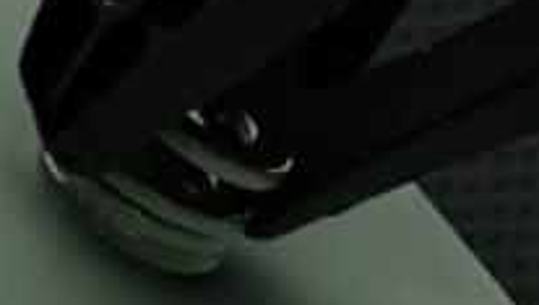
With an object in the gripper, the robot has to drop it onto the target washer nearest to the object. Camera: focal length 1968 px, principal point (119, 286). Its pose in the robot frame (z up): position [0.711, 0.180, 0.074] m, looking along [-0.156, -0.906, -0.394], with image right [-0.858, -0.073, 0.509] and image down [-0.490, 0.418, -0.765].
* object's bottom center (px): (193, 115)
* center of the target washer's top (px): (164, 153)
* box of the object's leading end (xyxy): [103, 42, 281, 191]
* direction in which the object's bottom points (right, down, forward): [-0.56, 0.70, 0.44]
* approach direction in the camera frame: [-0.51, 0.77, 0.39]
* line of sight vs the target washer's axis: 71 deg
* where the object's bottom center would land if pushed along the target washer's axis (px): (166, 156)
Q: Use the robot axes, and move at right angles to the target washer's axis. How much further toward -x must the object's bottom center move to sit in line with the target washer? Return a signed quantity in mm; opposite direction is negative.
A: -0.3
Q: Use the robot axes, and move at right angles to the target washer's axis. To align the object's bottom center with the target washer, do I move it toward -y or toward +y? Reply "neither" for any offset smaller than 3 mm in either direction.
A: neither
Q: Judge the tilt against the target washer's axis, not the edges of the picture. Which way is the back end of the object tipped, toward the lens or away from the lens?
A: Toward the lens
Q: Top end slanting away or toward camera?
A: toward
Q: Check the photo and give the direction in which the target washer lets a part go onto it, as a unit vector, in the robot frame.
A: [0.00, 0.00, -1.00]
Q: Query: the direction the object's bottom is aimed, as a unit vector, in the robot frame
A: [0.07, -0.06, -1.00]
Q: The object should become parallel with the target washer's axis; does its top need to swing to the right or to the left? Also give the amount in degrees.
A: left, 5 deg
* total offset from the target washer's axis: 0.6 mm
